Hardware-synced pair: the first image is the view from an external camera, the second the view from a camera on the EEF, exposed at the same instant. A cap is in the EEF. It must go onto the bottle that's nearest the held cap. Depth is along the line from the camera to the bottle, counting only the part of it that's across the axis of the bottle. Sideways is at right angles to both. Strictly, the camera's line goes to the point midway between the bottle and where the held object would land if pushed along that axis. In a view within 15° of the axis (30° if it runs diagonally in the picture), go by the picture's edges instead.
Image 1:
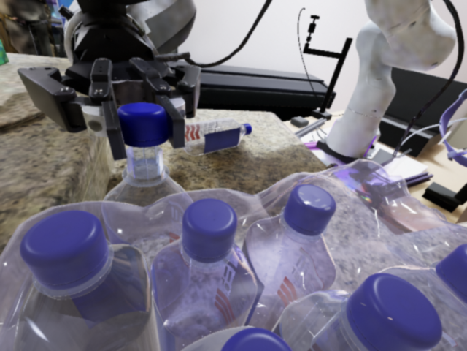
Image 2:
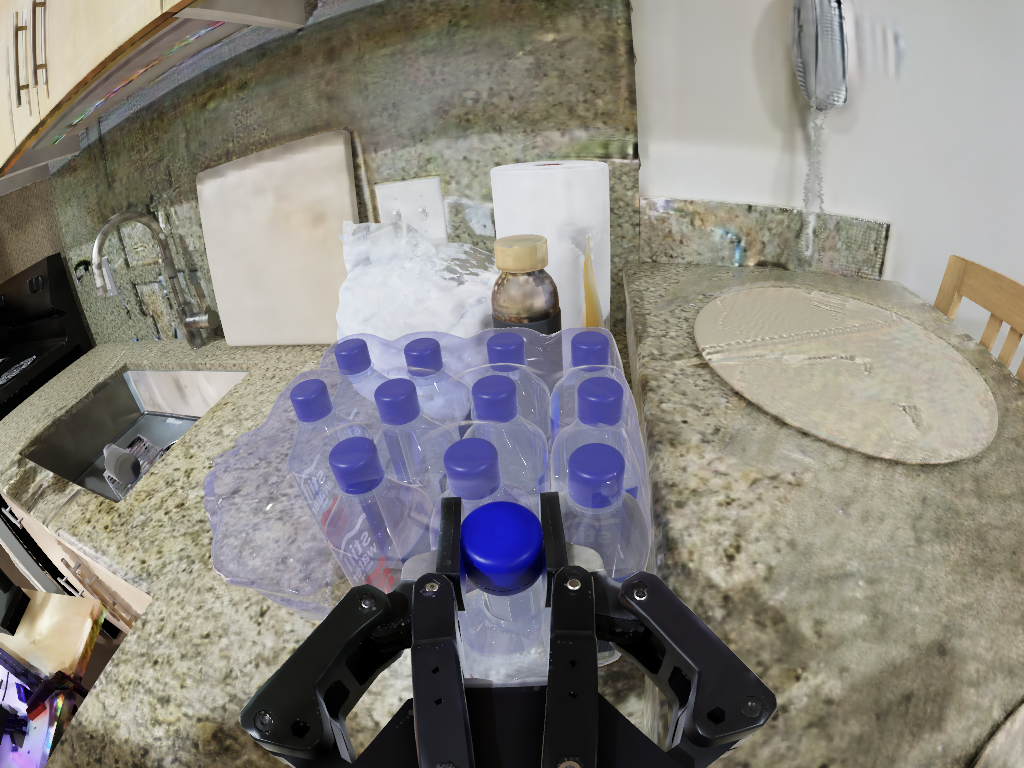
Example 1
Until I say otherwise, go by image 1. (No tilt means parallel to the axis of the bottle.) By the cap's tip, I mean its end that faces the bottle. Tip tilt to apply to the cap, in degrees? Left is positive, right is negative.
+2°

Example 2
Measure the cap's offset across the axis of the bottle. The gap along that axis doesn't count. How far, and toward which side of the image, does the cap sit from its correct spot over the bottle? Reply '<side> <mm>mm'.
right 2mm

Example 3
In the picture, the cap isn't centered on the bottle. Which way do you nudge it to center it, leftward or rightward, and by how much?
Leftward, 2 mm

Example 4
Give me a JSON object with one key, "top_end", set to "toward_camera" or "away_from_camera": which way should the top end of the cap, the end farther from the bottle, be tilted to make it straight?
{"top_end": "toward_camera"}
